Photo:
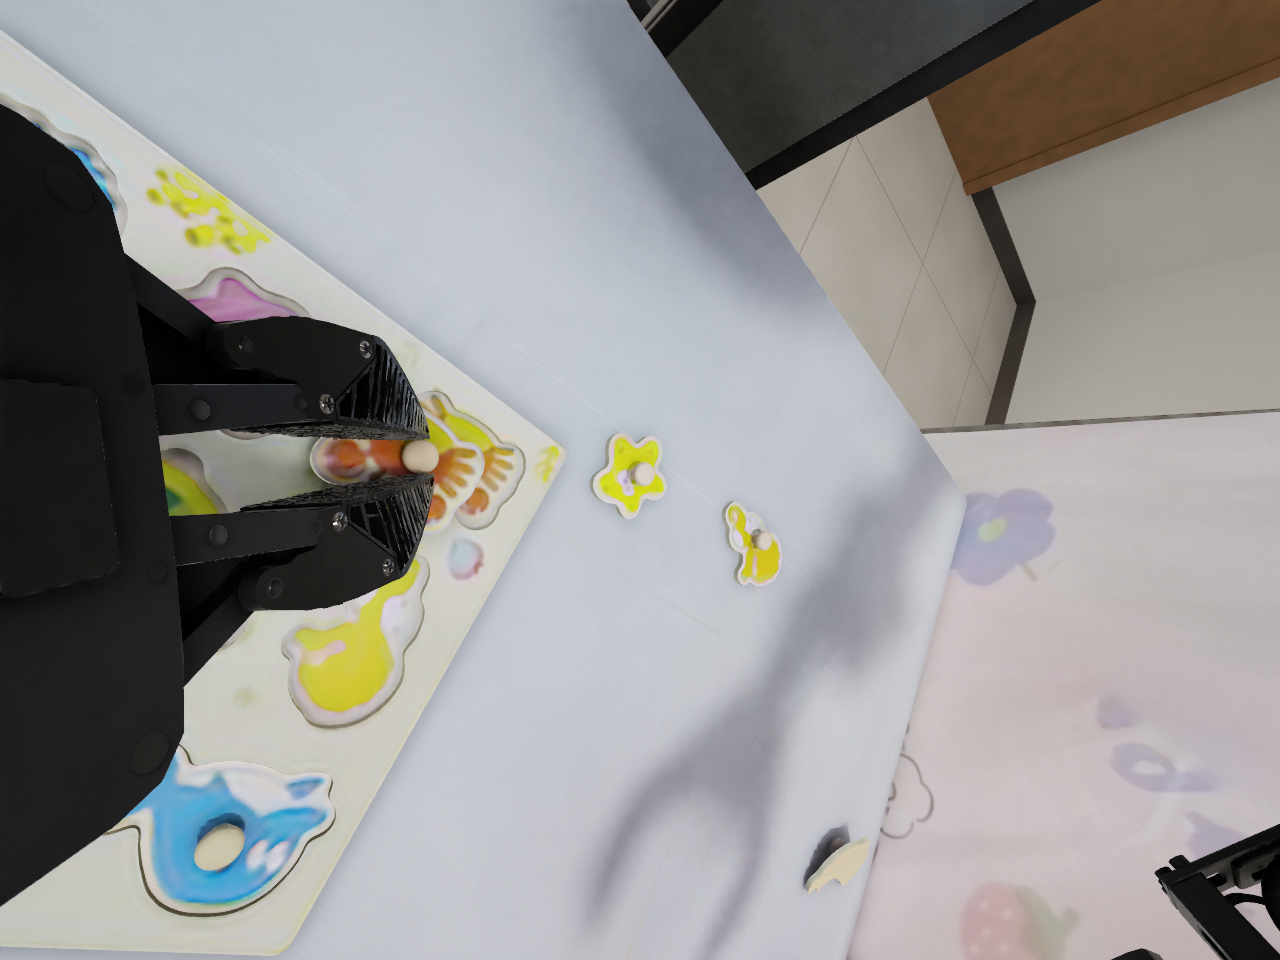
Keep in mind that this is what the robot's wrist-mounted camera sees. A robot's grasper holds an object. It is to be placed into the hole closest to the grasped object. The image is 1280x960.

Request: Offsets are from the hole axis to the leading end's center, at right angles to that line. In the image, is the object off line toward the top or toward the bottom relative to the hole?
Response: Toward the top

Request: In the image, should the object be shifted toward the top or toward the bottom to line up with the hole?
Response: Toward the bottom

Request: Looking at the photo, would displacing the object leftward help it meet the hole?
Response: No

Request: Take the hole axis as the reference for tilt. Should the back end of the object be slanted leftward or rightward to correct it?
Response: It should be slanted leftward.

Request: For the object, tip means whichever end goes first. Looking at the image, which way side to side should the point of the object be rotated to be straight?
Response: Right
